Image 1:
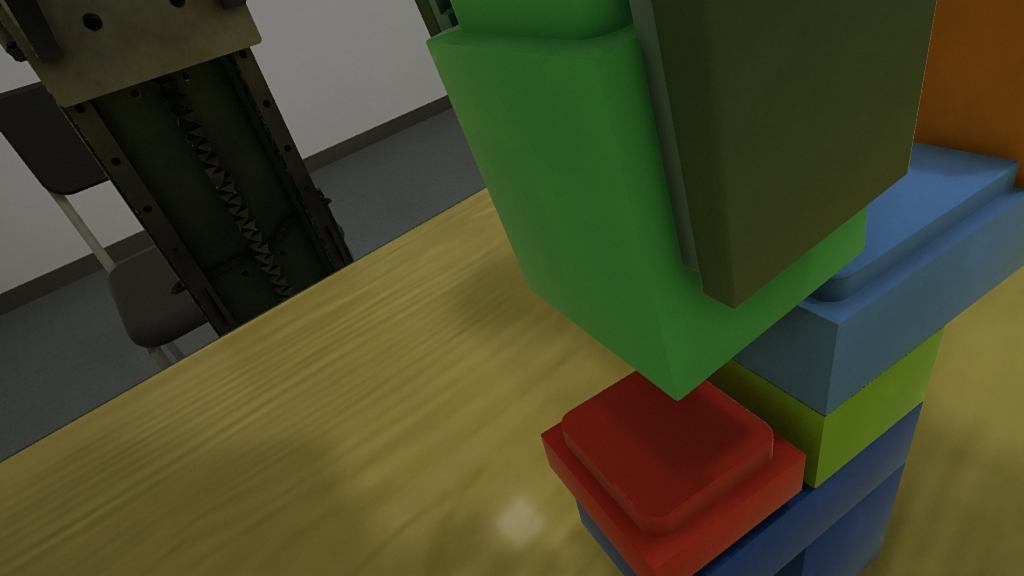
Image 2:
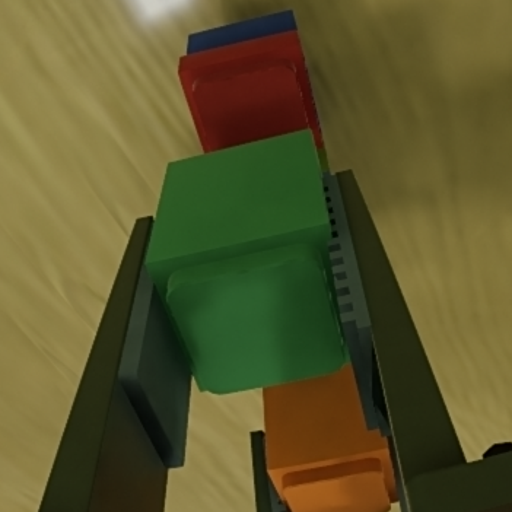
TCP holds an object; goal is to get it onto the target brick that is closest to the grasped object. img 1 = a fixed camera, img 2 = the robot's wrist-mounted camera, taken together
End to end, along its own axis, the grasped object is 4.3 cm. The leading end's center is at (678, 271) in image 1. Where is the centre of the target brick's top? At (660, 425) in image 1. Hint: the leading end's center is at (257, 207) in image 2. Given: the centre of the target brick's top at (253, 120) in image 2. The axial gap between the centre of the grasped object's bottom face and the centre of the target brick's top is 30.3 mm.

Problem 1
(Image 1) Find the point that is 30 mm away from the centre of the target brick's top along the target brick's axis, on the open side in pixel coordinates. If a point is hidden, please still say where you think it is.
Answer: (646, 284)
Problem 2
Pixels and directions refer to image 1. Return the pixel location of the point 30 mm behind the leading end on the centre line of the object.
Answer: (636, 62)
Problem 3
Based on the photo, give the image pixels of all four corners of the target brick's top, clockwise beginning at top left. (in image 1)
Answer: (552, 418), (666, 349), (785, 433), (652, 530)
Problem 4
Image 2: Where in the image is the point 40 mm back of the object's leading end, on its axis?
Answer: (258, 321)
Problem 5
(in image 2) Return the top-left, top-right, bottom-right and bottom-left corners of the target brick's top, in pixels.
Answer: (188, 87), (294, 62), (314, 152), (216, 173)
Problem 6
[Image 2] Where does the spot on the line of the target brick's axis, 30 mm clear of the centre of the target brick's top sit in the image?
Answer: (257, 189)
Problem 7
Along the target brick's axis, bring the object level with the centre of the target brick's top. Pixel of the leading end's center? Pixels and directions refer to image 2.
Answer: (252, 136)
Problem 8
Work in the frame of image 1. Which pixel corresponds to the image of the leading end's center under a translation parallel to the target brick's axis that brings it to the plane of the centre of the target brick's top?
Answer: (686, 416)
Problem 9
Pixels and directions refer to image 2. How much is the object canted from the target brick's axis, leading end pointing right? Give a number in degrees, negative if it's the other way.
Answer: 1
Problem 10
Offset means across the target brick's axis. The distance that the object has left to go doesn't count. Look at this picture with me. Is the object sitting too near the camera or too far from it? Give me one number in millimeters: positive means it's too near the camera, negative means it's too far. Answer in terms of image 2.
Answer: -5 mm
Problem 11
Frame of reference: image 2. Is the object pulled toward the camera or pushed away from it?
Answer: pushed
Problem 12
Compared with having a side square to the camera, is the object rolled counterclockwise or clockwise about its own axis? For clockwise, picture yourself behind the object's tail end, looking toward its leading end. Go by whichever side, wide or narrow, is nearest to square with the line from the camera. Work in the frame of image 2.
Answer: counterclockwise
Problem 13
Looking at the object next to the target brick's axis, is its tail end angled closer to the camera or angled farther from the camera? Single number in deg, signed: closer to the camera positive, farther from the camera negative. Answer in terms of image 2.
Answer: 7
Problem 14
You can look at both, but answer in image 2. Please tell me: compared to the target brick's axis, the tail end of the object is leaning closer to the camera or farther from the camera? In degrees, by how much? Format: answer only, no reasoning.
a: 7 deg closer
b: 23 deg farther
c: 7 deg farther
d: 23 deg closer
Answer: a
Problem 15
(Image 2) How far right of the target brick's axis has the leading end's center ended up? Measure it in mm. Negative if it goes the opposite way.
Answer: 0
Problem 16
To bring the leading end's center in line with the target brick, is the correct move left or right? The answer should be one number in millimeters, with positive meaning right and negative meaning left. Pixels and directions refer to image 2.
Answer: 0
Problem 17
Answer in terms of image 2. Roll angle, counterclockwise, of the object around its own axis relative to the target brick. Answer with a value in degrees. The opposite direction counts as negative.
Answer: 1
